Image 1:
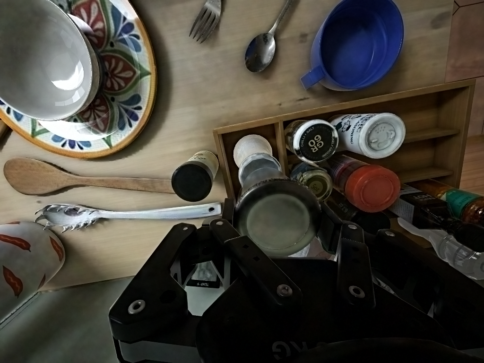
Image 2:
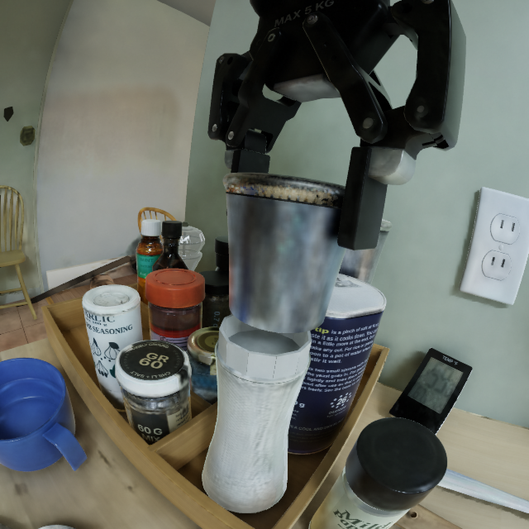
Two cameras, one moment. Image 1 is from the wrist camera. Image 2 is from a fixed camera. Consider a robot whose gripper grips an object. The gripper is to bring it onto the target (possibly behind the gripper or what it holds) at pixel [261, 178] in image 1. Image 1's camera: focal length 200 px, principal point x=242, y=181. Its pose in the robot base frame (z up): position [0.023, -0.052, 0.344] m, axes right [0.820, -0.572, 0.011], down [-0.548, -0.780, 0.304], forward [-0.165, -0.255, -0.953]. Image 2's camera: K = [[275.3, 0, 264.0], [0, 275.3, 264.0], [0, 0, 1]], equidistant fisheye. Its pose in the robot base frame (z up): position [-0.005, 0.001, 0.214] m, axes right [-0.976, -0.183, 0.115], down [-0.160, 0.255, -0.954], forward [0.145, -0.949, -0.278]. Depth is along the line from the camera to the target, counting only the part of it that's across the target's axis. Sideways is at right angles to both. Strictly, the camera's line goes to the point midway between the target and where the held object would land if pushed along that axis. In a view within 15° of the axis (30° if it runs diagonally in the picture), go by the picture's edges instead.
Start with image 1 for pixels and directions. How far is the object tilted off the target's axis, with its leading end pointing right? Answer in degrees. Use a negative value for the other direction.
0
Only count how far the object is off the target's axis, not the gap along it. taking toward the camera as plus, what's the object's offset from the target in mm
-11.9 mm
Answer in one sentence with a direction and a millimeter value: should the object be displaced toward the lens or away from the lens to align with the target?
It should be displaced 11.9 mm toward the lens.
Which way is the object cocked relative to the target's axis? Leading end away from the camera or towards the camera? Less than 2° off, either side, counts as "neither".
neither
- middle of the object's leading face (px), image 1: x=265, y=190
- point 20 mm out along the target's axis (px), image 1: x=263, y=184
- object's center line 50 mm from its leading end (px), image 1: x=274, y=214
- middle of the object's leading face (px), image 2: x=277, y=309
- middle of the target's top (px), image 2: x=266, y=329
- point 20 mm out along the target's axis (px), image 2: x=271, y=290
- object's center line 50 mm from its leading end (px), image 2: x=291, y=208
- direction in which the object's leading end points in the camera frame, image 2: [-0.12, 0.96, 0.26]
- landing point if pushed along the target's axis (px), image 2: x=275, y=319
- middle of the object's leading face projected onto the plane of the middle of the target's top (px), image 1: x=265, y=188
